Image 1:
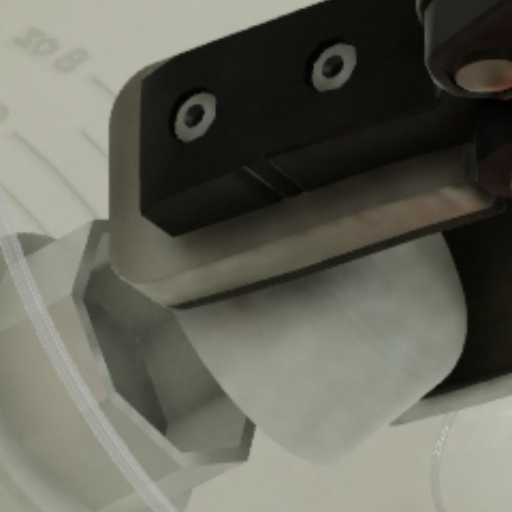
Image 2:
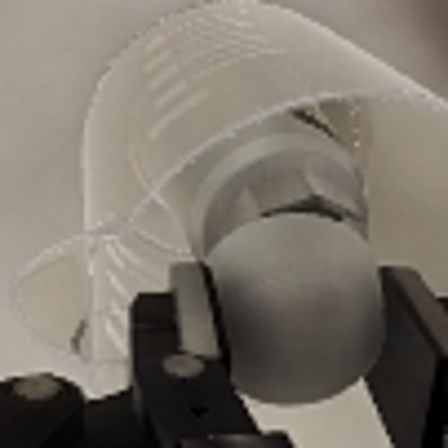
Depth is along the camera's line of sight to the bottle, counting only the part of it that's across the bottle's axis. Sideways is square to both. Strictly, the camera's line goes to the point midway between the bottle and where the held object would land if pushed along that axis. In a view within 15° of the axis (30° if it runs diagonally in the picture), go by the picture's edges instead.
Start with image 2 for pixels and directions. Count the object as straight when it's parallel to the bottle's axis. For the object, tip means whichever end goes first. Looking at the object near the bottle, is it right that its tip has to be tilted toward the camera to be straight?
No
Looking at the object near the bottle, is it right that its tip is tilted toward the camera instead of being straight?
Yes
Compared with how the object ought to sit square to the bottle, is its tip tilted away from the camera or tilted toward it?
Toward it
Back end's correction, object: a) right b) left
a
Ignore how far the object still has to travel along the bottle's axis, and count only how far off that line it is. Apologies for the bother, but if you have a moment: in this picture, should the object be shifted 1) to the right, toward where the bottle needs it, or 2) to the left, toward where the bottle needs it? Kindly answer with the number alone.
1
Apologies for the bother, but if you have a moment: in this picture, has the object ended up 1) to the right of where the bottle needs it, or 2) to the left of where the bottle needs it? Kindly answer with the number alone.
2
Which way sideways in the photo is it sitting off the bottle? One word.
left
